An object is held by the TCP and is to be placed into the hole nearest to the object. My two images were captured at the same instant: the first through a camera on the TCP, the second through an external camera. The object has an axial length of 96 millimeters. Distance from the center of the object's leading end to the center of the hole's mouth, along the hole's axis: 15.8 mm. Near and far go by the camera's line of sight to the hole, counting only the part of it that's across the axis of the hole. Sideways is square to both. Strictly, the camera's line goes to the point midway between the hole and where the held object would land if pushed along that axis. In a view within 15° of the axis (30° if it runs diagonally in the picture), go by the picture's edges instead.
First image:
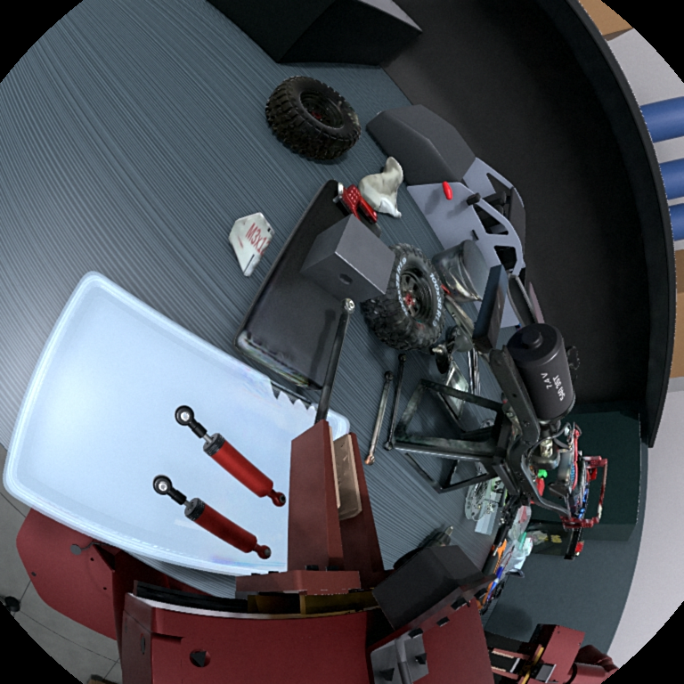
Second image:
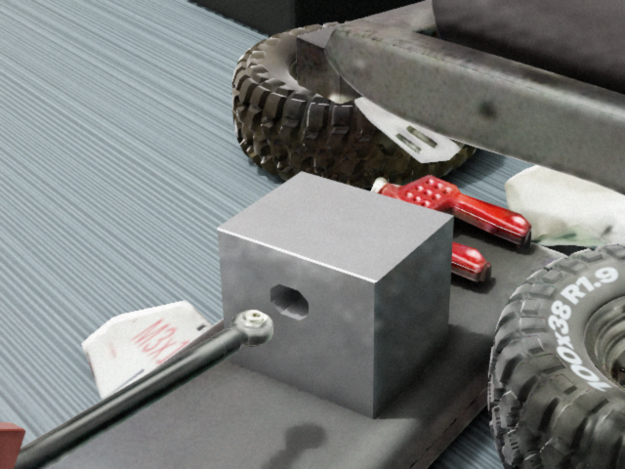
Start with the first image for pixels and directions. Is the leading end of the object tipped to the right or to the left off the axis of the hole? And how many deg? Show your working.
Leading end at x=348, y=300
50 mm back along its center line: x=331, y=372
If it were straight, that would be at x=323, y=373
The difference has a component of 7.1 px to the right
At about 1.82 px/mm, that's 7.1 / 1.82 = 3.9 mm
Its tail end leans asin(3.9 / 50) = 4° that way, so its leading end points to the left
So: Left, 4 degrees
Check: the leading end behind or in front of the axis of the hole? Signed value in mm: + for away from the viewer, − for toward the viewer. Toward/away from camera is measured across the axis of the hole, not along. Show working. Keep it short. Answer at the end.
The first image: leading end at x=348, y=300, hole at x=345, y=279
The second image: leading end at x=264, y=320, hole at x=289, y=302
Let g be the gap along the axis, d the offset away from the first image's camera, and s the offset to the right in the first image
s ≈ 6.5 mm
In the first image it looks 11.7 mm out along the axis: 0.82 g + 0.57 d - 0.01 s = 11.7
In the second image it looks -0.3 mm across the axis (down is positive): 0.96 d + 0.27 s = -0.3
Solving: g = 15.8 mm, d = -2.1 mm
So: -2.1
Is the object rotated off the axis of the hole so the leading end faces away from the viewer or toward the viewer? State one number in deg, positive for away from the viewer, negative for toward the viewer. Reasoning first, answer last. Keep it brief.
Leading end at x=348, y=300
50 mm back along its center line: x=331, y=372
If it were straight, that would be at x=323, y=373
The difference has a component of 2.9 px toward the viewer
At about 0.51 px/mm, that's 2.9 / 0.51 = 5.7 mm
Its tail end leans asin(5.7 / 50) = 7° that way, so its leading end points away from the viewer
So: 7
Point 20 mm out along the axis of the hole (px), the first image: x=336, y=303
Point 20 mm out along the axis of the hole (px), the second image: x=239, y=342
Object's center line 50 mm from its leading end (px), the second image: x=113, y=412
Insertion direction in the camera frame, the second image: [0.56, -0.42, 0.71]
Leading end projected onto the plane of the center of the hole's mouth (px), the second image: x=303, y=289
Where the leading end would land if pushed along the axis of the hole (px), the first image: x=355, y=280
